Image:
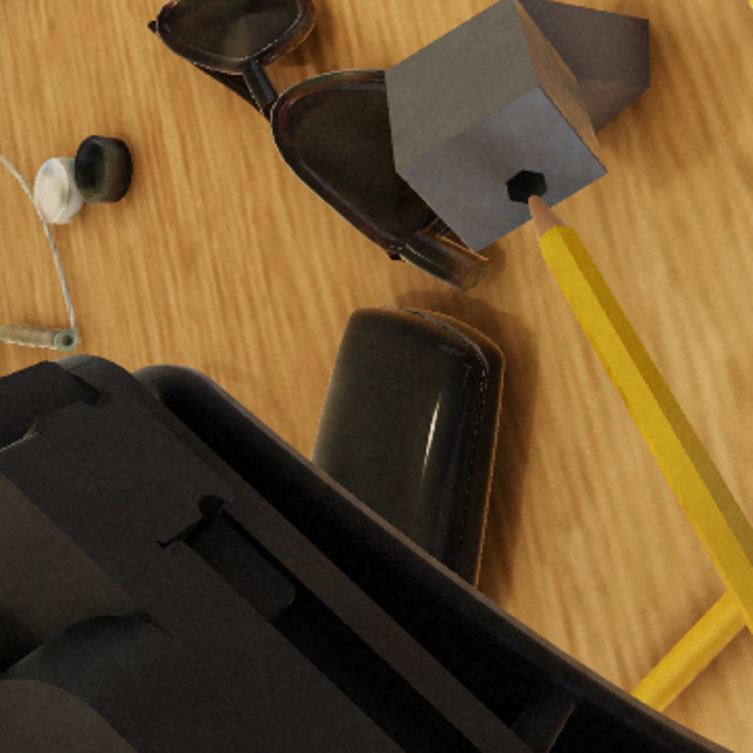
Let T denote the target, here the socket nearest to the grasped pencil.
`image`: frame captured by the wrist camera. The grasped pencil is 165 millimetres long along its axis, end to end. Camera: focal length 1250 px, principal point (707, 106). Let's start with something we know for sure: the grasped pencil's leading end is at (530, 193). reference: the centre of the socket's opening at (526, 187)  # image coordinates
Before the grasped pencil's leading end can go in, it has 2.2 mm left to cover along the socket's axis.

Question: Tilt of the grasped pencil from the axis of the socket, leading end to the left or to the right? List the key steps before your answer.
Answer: Leading end at (530, 193)
50 mm back along its center line: (635, 376)
If it were straight, that would be at (576, 381)
The difference has a component of 58.1 px to the right
At about 6.26 px/mm, that's 58.1 / 6.26 = 9.3 mm
Its rear end leans asin(9.3 / 50) = 11° that way, so its leading end points to the left
Answer: Left
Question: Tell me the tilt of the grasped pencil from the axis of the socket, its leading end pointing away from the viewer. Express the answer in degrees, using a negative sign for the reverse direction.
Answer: -4
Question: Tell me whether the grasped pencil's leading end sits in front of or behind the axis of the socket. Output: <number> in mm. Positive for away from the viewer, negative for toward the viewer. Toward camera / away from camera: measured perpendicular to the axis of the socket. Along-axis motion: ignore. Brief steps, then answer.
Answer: Leading end at (530, 193), socket at (526, 187)
Gap along the axis ≈ 2.2 mm
Pushed straight in, it lands at (528, 186)
Its miss has a component of 0.2 px away from the viewer
Scale that way ≈ 4.11 px/mm
Offset = 0.2 / 4.11 = 0.0 mm
Answer: 0.0
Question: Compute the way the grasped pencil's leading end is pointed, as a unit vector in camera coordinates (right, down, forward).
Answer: [-0.44, -0.54, 0.71]
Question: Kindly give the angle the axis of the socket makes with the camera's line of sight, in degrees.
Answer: 38
